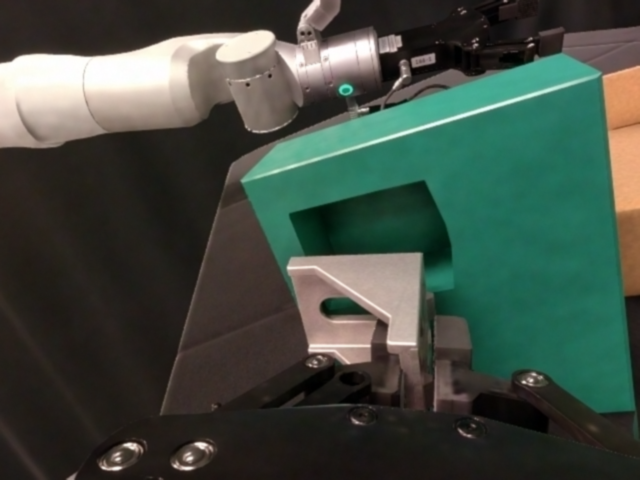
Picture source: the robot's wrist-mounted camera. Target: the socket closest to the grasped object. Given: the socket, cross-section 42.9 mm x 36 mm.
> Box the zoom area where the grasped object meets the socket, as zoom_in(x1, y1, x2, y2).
zoom_in(240, 110, 560, 430)
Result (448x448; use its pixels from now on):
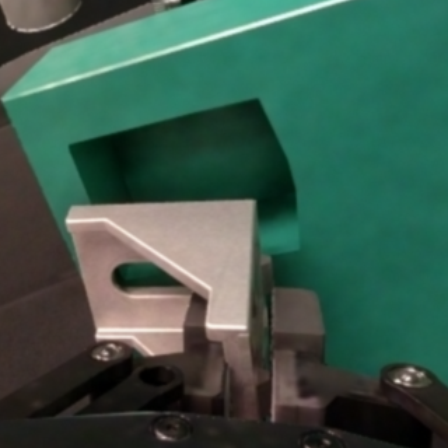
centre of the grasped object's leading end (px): (175, 262)
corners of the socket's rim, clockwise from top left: (66, 145), (269, 92), (311, 248), (123, 280)
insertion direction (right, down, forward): [0.22, -0.47, 0.85]
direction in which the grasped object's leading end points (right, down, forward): [0.22, -0.48, 0.85]
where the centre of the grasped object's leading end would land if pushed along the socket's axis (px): (175, 261)
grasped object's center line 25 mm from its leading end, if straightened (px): (158, 339)
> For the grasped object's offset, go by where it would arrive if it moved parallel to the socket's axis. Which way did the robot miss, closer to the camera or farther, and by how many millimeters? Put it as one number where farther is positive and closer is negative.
+17.1 mm
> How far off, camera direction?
17.1 mm too far from the camera.
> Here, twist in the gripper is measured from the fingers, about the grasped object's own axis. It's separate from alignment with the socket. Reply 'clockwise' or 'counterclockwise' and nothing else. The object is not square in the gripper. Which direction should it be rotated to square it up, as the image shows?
clockwise
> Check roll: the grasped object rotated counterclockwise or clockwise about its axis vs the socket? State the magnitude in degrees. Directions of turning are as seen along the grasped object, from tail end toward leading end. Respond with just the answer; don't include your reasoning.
clockwise, 9 degrees
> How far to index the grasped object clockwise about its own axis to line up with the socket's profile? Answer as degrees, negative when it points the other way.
-9
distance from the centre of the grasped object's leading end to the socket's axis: 0.0171 m
